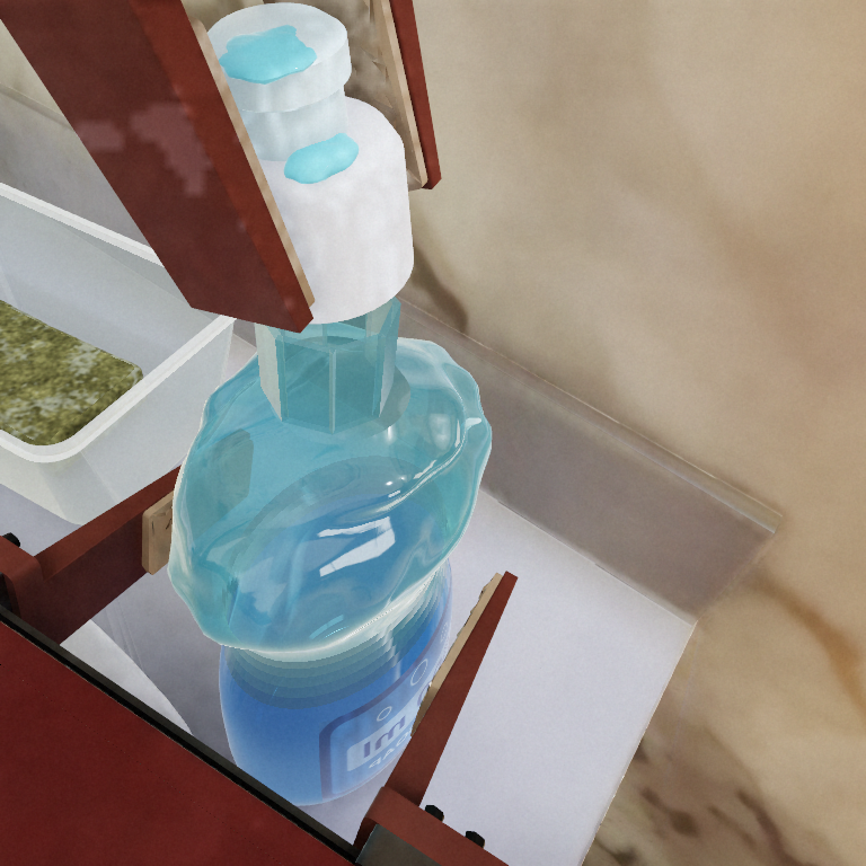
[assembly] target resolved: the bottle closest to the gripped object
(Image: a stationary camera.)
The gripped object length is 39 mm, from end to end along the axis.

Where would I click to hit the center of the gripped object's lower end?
(326, 262)
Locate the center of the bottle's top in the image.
(328, 303)
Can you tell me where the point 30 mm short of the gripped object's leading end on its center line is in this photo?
(290, 91)
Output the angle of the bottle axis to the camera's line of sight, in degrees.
52°
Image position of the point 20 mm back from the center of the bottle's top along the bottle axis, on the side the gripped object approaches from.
(328, 199)
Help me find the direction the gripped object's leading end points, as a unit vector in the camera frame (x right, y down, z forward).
[0.04, 0.60, 0.80]
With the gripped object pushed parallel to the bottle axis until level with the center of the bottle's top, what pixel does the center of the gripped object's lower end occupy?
(326, 281)
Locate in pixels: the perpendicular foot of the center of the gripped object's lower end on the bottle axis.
(328, 284)
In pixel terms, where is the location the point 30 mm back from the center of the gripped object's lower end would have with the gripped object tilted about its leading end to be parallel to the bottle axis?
(325, 85)
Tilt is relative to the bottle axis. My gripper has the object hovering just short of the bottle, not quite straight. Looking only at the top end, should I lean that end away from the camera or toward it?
Away from the camera.
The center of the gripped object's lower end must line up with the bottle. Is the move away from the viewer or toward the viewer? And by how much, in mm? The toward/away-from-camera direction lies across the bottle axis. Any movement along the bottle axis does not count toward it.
Toward, 6.4 mm
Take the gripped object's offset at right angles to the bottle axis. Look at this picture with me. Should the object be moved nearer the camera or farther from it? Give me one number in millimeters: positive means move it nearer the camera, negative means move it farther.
+6.4 mm
